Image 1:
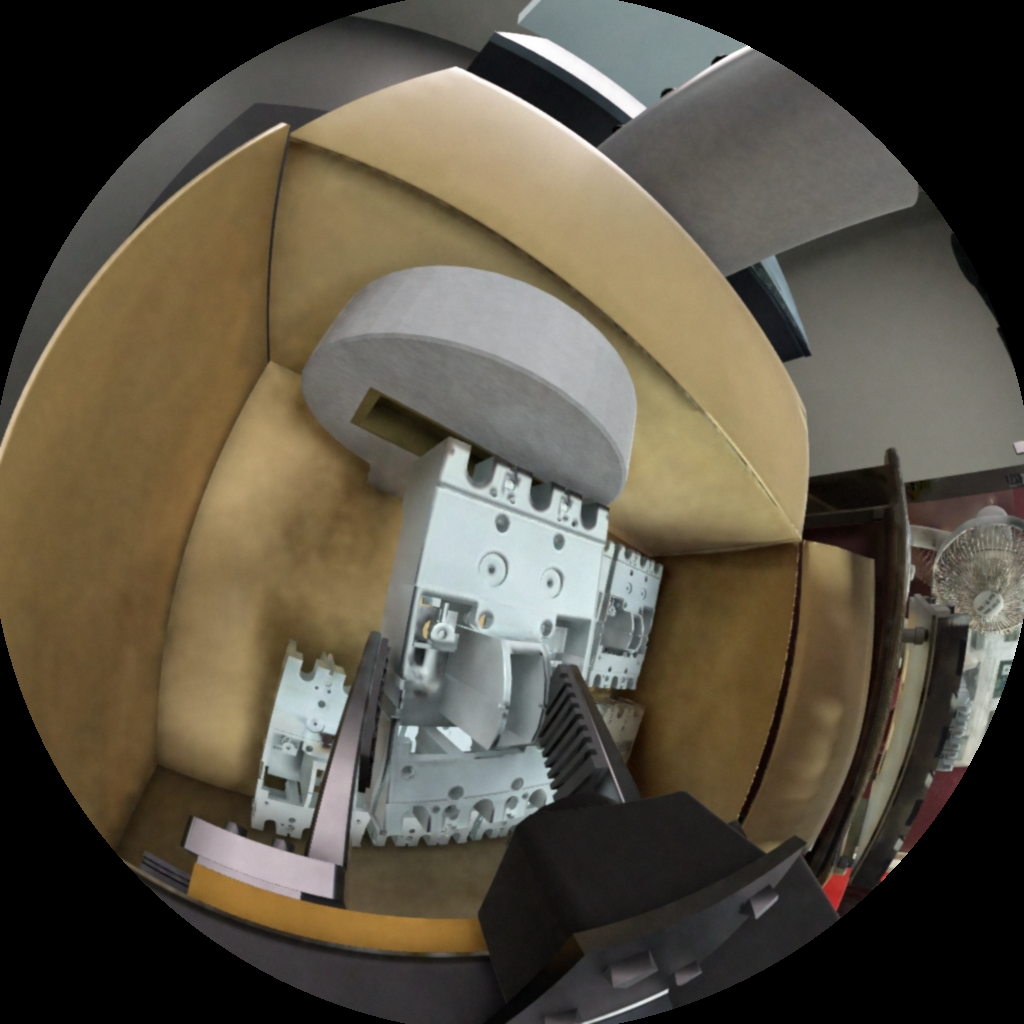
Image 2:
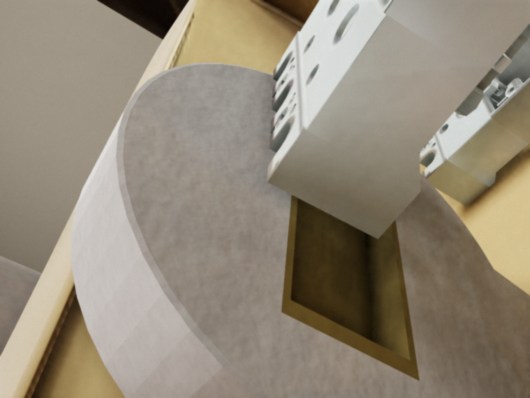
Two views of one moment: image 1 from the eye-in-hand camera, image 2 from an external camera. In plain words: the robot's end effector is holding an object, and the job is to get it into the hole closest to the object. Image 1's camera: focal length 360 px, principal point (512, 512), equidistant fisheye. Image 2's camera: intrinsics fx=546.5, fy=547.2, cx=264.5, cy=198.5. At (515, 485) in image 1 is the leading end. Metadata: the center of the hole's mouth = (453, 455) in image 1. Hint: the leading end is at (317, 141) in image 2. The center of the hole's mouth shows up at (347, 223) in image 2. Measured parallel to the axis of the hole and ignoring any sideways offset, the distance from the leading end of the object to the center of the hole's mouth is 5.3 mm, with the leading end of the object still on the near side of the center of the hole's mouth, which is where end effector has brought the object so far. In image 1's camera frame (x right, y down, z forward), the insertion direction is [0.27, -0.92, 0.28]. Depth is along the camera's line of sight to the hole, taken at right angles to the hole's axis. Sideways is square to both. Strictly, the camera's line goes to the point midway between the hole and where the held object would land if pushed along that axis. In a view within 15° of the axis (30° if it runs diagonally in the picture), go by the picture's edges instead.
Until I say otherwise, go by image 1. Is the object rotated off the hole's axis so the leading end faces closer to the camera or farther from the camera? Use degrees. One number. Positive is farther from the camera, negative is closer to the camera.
0
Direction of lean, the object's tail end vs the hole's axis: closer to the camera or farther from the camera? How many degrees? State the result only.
0°
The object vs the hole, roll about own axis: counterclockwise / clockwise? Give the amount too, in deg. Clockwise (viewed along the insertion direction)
Counterclockwise, 1°
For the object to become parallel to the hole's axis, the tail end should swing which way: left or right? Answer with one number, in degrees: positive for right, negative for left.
-6
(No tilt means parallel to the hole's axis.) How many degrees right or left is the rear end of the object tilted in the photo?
6° right.
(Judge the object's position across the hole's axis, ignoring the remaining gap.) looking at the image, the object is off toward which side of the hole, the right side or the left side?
the right side
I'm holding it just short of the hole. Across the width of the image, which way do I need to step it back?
To the left.
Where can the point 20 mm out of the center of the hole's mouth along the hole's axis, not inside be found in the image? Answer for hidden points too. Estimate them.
(437, 500)
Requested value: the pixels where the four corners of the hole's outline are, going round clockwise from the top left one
(380, 395), (550, 488), (504, 497), (360, 425)
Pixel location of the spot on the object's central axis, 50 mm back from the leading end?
(492, 613)
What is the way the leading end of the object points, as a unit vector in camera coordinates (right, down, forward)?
[0.17, -0.95, 0.26]
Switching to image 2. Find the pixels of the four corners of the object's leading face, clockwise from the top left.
(273, 70), (349, 114), (377, 239), (267, 182)
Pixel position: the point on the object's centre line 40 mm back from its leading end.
(399, 27)
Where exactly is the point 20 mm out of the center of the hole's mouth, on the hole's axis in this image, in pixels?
(394, 176)
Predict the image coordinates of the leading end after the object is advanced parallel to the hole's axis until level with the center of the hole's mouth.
(307, 153)
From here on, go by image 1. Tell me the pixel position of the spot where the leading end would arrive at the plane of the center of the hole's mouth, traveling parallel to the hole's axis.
(519, 473)
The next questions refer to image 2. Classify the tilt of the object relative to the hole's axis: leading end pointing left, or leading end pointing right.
Right
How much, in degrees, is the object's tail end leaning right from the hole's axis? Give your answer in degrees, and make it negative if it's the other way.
-4
